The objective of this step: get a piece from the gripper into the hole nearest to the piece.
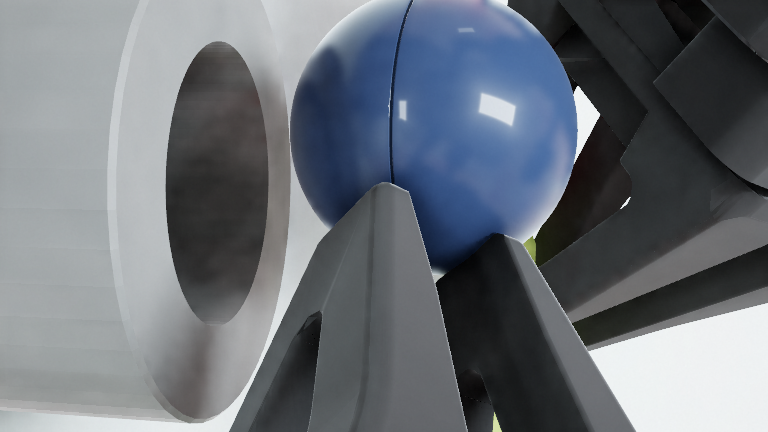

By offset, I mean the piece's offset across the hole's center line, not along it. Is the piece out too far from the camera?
Yes
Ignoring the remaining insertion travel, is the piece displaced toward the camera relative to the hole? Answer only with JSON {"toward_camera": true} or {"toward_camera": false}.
{"toward_camera": false}
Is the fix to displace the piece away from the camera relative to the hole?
No
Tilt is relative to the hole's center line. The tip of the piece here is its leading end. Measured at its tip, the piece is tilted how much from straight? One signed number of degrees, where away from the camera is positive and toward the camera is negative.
+6.8°
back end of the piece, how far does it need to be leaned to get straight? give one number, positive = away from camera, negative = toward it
+6.8°
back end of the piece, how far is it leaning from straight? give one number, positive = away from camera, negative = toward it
-6.8°
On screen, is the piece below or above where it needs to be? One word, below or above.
above
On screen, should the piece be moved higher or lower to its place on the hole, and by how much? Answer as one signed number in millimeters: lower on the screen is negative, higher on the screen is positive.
-7 mm
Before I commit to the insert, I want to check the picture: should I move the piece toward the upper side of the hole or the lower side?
Move it toward the lower side in the picture.
